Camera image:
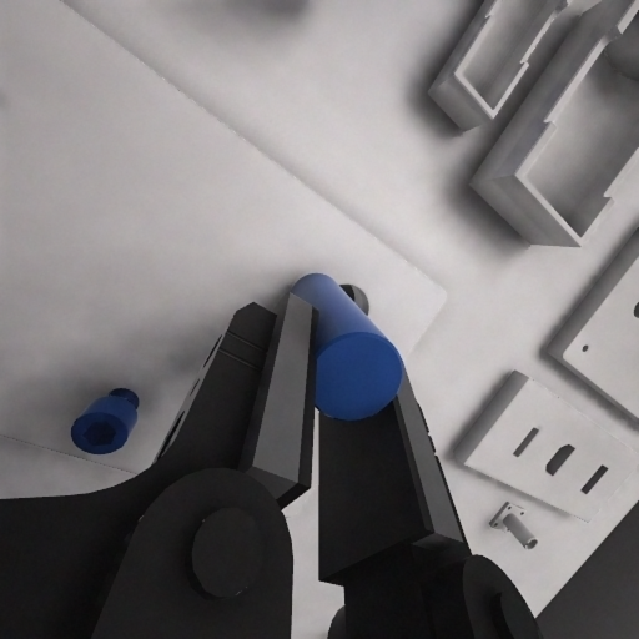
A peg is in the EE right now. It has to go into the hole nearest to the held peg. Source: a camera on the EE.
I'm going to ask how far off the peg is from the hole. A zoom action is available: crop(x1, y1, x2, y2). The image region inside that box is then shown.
crop(170, 180, 420, 430)
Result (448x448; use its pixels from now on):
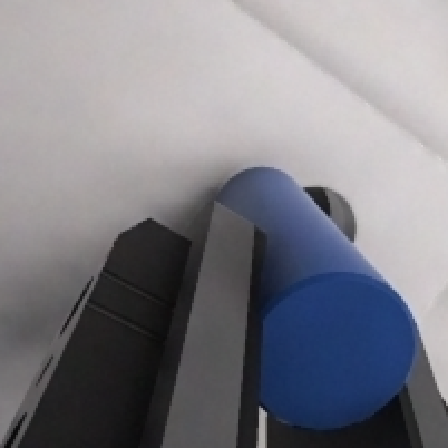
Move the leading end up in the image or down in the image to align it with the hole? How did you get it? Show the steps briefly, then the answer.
Leading end at [260, 212], hole at [311, 233]
Gap along the axis ≈ 1.5 mm
Pushed straight in, it lands at [258, 210]
Its miss has a component of 26.0 px up in the image
Scale that way ≈ 5.39 px/mm
Offset = 26.0 / 5.39 = 4.8 mm
So: Down
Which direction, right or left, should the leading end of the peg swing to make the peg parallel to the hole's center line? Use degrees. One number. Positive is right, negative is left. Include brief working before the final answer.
Leading end at [260, 212]
30 mm back along its center line: [293, 277]
If it were straight, that would be at [314, 266]
The difference has a component of 20.7 px left
At about 7.85 px/mm, that's 20.7 / 7.85 = 2.6 mm
Its tail end leans asin(2.6 / 30) = 5° that way, so its leading end points right
So: -5
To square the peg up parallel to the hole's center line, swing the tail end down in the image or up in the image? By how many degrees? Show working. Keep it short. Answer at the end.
Leading end at [260, 212]
30 mm back along its center line: [293, 277]
If it were straight, that would be at [314, 266]
The difference has a component of 9.7 px down in the image
At about 7.71 px/mm, that's 9.7 / 7.71 = 1.3 mm
Its tail end leans asin(1.3 / 30) = 2° that way, so its leading end points up in the image
So: 2 deg up
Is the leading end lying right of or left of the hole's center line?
Left
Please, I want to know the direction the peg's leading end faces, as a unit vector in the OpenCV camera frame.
[-0.14, -0.33, 0.93]
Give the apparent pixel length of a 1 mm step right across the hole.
5.2
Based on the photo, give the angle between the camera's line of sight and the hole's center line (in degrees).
24
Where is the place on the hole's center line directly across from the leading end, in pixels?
[313, 235]
